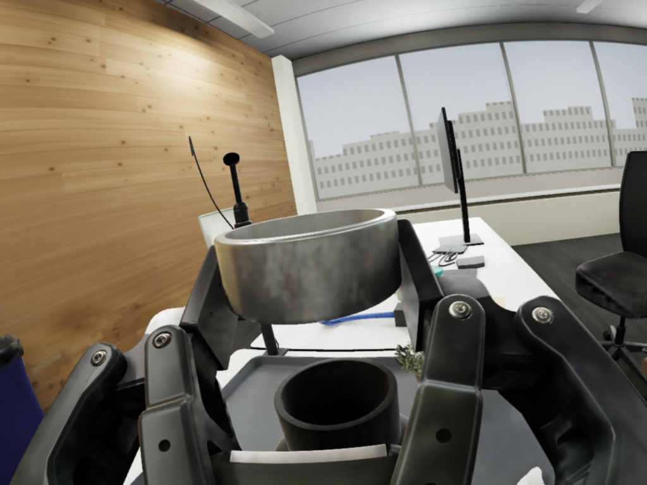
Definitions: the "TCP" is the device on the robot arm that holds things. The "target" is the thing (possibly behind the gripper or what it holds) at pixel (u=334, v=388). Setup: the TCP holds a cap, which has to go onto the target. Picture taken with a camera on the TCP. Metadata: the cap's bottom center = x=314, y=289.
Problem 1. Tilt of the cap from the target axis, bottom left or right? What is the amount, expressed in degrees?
left, 2°

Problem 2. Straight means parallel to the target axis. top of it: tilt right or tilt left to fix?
left

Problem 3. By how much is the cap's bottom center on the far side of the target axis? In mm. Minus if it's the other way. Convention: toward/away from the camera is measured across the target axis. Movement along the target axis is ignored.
-6

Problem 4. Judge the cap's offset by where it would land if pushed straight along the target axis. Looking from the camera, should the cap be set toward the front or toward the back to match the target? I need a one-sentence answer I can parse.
It should be set toward the back.

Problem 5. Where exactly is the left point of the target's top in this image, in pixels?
x=273, y=398

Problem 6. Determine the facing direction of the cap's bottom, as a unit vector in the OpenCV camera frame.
[0.14, 0.97, 0.18]

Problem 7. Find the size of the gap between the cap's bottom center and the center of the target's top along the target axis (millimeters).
44 mm

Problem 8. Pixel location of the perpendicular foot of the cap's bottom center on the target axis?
x=314, y=283

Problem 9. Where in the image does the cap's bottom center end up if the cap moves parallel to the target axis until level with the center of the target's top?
x=335, y=397

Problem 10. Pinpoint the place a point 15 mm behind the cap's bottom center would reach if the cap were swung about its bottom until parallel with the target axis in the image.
x=306, y=244
